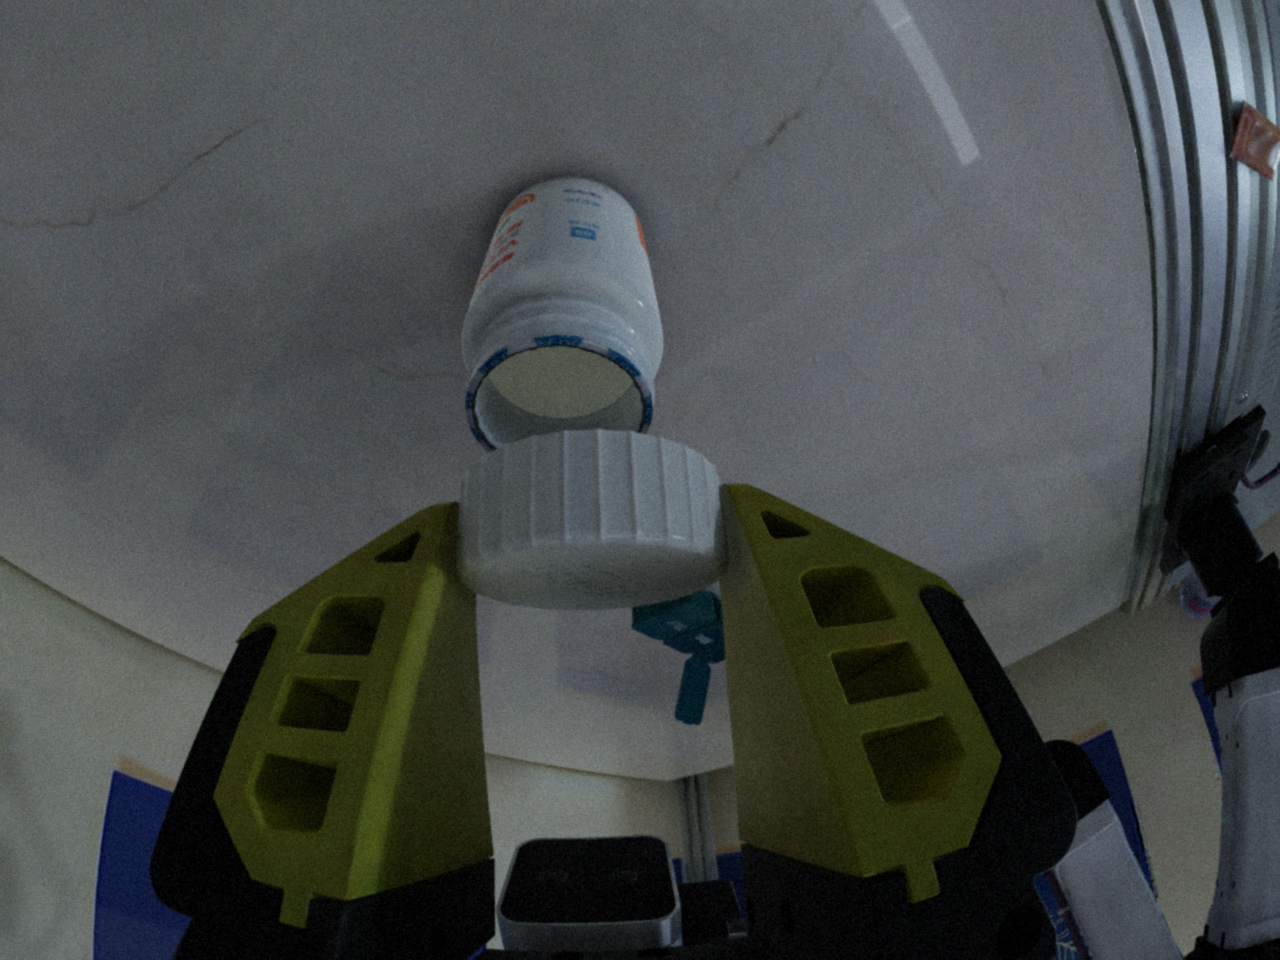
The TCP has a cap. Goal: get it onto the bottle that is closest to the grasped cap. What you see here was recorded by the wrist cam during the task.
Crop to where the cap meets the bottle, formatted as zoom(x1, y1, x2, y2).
zoom(390, 190, 820, 620)
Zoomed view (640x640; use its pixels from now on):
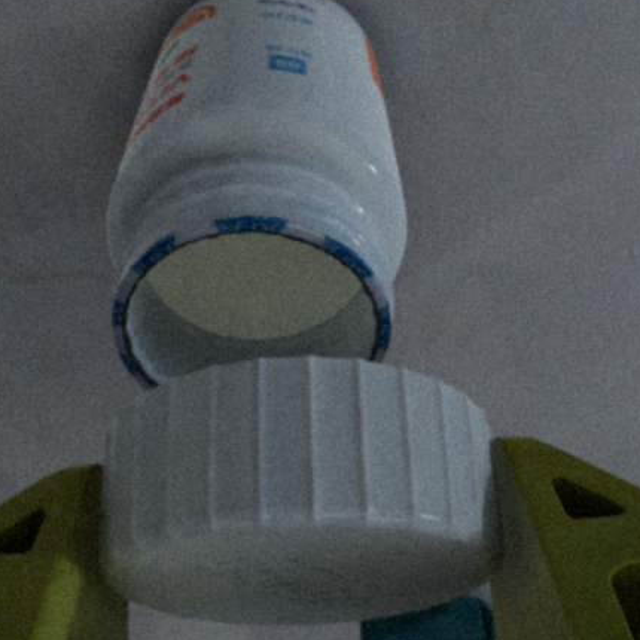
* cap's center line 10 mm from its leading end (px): (301, 538)
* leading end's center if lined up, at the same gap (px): (246, 455)
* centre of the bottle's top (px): (250, 337)
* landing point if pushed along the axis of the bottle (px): (295, 332)
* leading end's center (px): (298, 451)
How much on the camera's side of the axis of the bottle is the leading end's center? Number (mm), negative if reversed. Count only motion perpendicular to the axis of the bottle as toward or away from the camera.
0.8
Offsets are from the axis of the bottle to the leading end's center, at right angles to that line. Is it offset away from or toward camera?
Toward
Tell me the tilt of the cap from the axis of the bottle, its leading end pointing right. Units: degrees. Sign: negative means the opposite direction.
-1
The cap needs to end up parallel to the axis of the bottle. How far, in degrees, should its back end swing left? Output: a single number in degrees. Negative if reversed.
1
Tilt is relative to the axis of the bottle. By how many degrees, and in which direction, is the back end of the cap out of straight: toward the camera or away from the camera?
16°, away from the camera
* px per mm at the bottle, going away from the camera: 5.8
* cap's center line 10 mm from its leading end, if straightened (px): (300, 526)
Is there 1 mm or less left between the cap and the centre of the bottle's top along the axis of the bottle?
no
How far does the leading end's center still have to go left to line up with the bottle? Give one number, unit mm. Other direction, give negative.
5.7
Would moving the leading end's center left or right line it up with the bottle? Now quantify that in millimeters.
5.7 mm left
